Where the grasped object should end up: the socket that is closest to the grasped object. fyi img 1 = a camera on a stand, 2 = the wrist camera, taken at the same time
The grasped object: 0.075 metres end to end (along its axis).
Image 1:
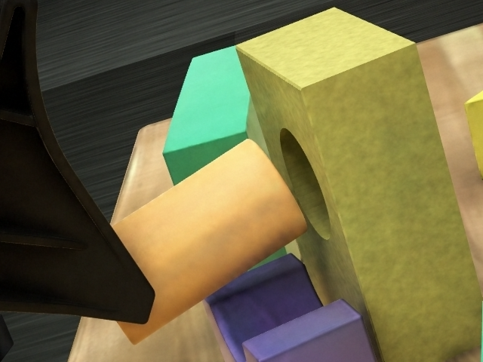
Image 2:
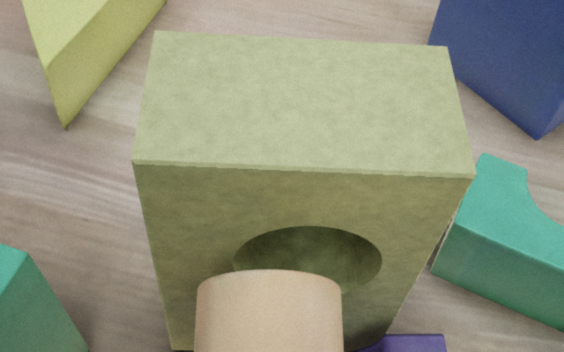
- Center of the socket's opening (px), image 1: (304, 184)
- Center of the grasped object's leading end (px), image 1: (278, 184)
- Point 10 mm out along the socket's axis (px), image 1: (279, 194)
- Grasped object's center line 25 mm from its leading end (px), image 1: (220, 221)
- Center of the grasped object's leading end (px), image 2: (268, 288)
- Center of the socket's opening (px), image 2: (306, 266)
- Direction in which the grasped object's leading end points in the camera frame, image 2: [0.01, -0.91, 0.42]
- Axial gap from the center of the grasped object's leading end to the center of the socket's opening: 7.0 mm
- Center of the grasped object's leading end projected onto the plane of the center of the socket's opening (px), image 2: (269, 265)
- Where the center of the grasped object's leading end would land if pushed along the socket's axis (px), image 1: (295, 177)
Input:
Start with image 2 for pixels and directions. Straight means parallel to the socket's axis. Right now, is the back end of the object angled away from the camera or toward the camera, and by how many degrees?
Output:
Away from the camera, 10.6 degrees
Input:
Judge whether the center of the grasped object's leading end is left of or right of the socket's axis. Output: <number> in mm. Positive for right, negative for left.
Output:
-10.3
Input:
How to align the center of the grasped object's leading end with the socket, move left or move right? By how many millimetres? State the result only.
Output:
10.3 mm right
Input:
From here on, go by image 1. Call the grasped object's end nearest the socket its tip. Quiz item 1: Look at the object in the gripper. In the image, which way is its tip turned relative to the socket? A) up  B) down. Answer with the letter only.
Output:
A
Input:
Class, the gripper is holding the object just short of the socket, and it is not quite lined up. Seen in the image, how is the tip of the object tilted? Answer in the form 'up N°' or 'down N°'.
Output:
up 10.0°
